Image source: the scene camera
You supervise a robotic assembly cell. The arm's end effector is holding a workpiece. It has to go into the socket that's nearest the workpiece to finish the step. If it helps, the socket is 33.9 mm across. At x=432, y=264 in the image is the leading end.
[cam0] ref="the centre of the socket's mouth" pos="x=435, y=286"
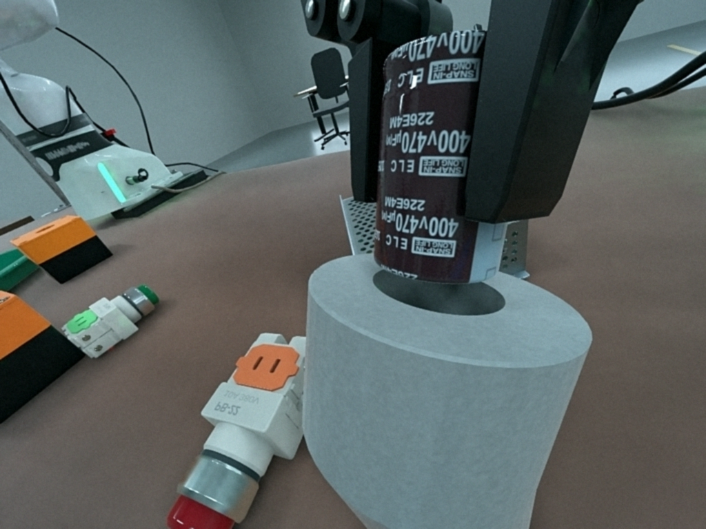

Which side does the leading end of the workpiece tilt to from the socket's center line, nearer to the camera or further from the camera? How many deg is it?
1° further

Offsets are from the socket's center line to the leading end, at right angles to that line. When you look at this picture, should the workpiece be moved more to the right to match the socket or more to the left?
right

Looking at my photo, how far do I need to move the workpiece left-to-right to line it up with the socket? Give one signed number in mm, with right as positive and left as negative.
+2 mm
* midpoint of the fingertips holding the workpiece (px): x=437, y=207
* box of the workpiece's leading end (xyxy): [373, 249, 497, 285]
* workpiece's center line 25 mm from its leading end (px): x=444, y=165
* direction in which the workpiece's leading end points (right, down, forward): [-0.03, 0.95, 0.30]
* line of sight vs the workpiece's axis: 74°
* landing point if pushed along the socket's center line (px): x=429, y=283
